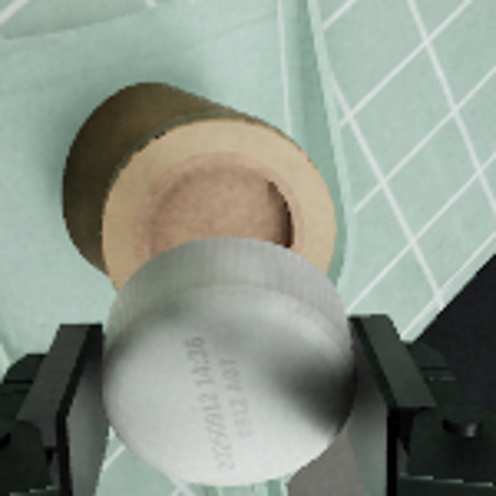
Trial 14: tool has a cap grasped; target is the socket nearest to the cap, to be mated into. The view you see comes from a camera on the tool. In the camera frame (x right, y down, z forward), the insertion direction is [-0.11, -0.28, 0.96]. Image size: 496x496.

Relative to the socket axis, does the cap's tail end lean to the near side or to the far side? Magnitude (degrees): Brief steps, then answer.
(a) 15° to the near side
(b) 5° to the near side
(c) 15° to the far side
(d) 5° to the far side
If it were straight, the cap would be seen about 24° from end-on
It's seen about 39° from end-on
Its tail end leans 39 - 24 = 15° to the far side, so its leading end points to the near side
Answer: c

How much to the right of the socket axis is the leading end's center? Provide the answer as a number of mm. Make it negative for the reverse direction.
-3.2

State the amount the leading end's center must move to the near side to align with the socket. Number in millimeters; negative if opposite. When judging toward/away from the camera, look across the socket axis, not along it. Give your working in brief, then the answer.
Leading end at [227, 336], socket at [219, 236]
Gap along the axis ≈ 102.2 mm
Pushed straight in, it lands at [196, 187]
Its miss has a component of 51.9 px to the near side
Scale that way ≈ 3.4 px/mm
Offset = 51.9 / 3.4 = 15.3 mm
Answer: -15.3

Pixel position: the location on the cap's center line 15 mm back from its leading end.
[229, 396]

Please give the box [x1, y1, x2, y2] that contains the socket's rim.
[144, 162, 293, 306]

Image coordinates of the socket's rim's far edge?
[235, 303]

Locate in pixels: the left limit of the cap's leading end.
[110, 355]

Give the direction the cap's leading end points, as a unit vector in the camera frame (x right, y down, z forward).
[-0.04, -0.52, 0.86]

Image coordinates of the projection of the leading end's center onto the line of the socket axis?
[263, 409]
